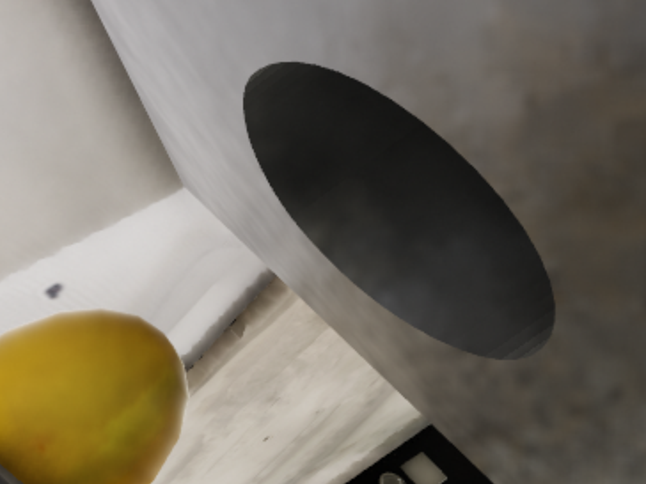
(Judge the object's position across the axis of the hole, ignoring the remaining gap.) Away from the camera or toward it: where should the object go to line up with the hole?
Toward it
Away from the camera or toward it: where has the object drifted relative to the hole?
Away from it
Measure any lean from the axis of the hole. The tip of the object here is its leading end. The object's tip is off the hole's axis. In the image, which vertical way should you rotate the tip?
Up
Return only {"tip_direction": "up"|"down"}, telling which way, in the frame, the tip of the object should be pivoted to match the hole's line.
{"tip_direction": "up"}
